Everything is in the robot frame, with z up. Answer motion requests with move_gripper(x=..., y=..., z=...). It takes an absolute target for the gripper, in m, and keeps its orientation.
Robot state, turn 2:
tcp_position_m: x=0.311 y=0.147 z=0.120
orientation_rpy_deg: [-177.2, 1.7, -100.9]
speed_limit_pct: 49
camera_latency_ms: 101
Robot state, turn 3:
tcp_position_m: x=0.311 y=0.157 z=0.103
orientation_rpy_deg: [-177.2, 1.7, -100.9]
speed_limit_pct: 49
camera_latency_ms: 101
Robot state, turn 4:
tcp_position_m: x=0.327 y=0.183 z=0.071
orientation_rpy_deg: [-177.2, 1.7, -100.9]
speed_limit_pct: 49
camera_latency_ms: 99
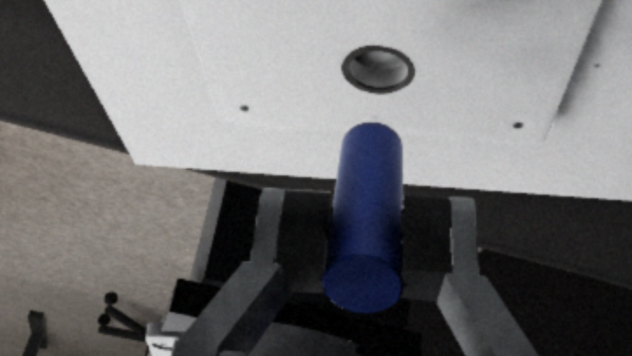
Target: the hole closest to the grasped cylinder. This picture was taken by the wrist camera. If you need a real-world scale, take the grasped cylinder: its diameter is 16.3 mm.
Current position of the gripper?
x=0.327 y=0.183 z=0.071

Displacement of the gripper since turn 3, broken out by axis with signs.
x=0.016 y=0.026 z=-0.032

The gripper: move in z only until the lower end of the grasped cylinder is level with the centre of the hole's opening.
move_gripper(x=0.327, y=0.183, z=0.040)

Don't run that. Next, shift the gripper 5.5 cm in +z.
move_gripper(x=0.327, y=0.183, z=0.126)
